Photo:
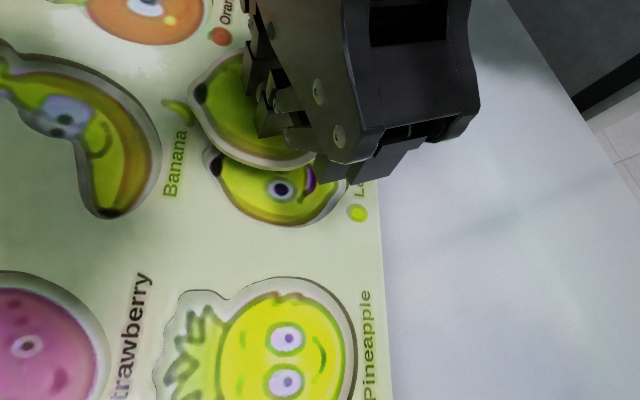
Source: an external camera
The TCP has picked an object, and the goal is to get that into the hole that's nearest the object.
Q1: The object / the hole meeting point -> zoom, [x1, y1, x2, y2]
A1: [130, 0, 430, 300]
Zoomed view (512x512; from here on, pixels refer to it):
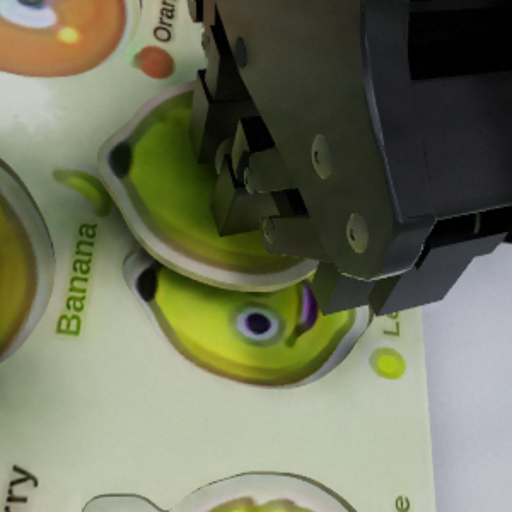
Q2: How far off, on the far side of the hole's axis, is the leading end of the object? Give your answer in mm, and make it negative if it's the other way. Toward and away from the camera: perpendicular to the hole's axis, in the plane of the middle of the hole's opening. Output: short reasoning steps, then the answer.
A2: Lower end at x=238, y=187, hole at x=258, y=284
Gap along the axis ≈ 11.2 mm
Pushed straight in, it lands at x=227, y=215
Its miss has a component of 49.1 px farther from the camera
Scale that way ≈ 3.6 px/mm
Offset = 49.1 / 3.6 = 13.6 mm
So: 13.6
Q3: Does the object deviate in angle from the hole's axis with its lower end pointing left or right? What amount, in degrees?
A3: Right, 1°
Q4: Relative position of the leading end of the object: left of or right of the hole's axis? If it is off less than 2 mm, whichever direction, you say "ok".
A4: Left
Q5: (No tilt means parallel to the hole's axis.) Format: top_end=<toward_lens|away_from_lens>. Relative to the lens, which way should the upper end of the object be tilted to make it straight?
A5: top_end=away_from_lens
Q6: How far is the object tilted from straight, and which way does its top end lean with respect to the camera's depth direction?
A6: 9 degrees, top end toward the camera
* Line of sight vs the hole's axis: 31°
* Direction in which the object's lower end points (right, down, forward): [-0.29, 0.24, 0.93]
